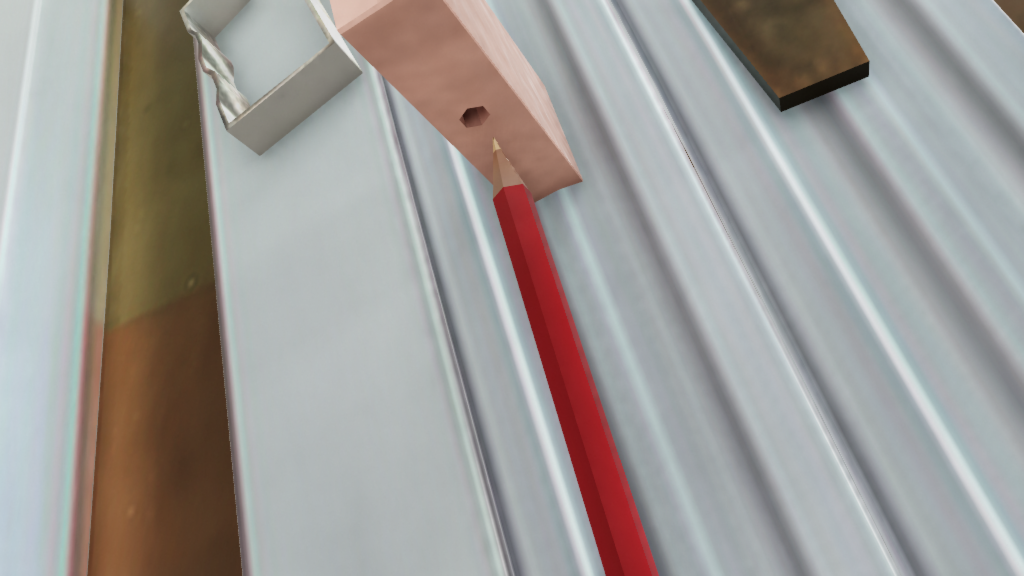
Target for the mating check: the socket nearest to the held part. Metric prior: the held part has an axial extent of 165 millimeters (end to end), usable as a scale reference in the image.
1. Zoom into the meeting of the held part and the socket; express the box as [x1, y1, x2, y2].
[410, 40, 590, 220]
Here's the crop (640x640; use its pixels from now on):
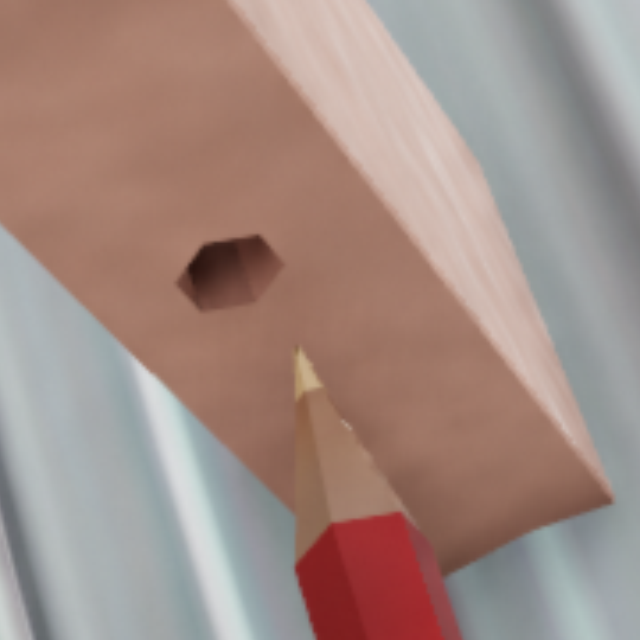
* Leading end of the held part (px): (297, 348)
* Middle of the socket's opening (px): (230, 274)
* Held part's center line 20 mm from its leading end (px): (379, 609)
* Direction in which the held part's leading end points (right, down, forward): [-0.25, -0.85, 0.47]
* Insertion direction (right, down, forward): [-0.27, -0.84, 0.46]
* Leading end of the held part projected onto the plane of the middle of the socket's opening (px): (291, 333)
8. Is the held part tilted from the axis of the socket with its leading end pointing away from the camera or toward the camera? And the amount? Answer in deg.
0°
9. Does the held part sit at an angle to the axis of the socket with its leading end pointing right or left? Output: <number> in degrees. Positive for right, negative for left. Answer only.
+1
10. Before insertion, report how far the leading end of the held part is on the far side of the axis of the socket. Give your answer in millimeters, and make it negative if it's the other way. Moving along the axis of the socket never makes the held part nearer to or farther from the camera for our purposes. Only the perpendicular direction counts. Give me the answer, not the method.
+7
